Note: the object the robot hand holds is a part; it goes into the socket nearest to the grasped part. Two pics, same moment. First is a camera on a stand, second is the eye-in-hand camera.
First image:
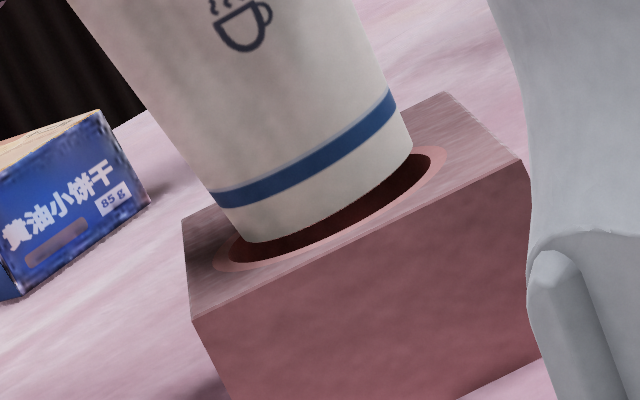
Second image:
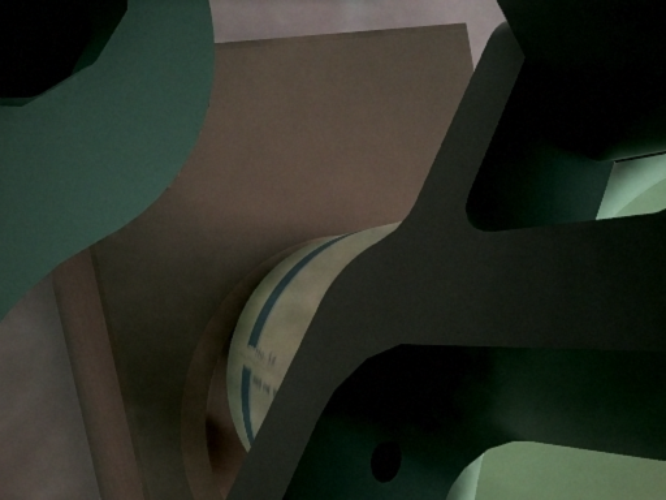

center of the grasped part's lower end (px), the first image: (327, 189)
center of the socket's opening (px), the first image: (328, 207)
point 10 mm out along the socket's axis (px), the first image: (312, 173)
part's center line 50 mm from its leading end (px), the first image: (234, 27)
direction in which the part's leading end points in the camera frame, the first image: [0.48, 0.84, 0.24]
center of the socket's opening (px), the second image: (348, 407)
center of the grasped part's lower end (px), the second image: (354, 367)
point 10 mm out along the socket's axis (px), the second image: (375, 417)
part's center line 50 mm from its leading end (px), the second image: (526, 428)
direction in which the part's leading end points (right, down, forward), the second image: [-0.44, -0.02, 0.90]
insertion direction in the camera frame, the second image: [-0.49, 0.01, 0.87]
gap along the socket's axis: 2.4 mm
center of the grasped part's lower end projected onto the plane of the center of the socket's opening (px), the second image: (347, 366)
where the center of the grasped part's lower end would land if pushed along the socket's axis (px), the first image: (331, 198)
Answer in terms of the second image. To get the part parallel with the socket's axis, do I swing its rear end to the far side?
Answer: yes
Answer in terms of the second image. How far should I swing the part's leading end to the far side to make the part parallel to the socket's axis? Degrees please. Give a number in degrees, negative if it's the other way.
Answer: -3
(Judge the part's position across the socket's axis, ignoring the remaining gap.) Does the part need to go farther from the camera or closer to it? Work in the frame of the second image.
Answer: Farther from the camera, by 2.7 mm.
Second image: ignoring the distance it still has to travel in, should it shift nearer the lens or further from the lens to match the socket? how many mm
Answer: further from the lens, 2.7 mm
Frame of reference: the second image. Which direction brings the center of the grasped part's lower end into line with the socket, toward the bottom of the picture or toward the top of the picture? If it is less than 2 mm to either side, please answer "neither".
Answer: down
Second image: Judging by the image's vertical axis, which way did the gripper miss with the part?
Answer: Up
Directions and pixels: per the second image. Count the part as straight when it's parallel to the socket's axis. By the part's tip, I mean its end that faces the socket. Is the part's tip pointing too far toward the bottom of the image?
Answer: No
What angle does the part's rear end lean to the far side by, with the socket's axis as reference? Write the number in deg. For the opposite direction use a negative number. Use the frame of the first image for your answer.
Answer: -1
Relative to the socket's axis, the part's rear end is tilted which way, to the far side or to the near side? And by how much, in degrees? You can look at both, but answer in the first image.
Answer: near side, 1 degree
